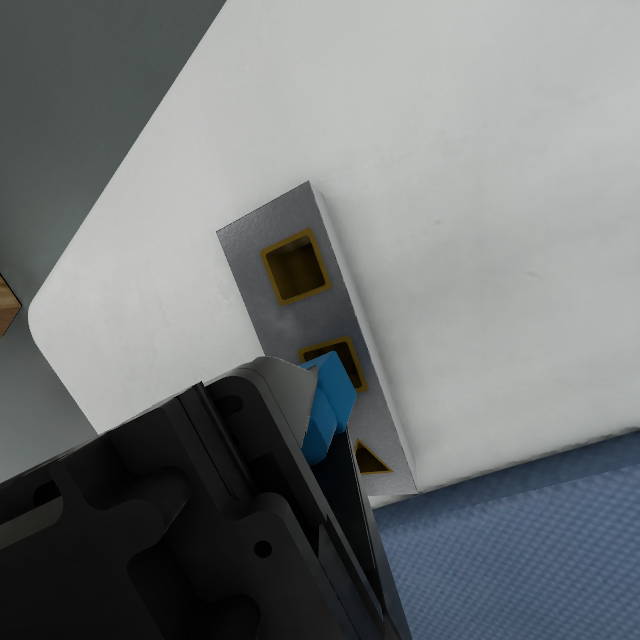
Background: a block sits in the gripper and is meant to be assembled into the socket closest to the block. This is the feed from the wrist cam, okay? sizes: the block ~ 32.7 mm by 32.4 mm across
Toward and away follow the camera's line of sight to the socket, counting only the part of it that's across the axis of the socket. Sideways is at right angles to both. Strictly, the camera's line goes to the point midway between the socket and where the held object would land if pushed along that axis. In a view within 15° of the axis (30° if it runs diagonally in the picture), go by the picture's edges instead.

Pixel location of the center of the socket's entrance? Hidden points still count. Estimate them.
(331, 369)

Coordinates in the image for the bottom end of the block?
(324, 381)

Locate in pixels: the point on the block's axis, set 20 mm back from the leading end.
(315, 395)

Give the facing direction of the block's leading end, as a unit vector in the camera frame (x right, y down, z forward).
[0.29, -0.19, 0.94]

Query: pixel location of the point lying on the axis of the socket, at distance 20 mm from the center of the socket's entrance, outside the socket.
(324, 382)

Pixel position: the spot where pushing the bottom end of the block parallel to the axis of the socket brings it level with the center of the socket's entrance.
(330, 372)

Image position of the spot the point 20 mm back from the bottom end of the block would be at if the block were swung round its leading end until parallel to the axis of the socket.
(315, 396)

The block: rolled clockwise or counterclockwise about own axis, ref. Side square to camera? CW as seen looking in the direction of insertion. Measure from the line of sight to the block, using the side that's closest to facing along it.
Clockwise

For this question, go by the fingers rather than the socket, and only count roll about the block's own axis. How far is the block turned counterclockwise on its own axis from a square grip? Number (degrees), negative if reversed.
1

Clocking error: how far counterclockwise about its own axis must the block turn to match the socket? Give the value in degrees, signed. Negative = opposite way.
-7

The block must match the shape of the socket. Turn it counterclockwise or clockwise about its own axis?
Clockwise

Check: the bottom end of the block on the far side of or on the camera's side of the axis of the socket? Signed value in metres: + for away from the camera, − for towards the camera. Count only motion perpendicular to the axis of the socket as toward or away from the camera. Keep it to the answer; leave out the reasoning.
0.002
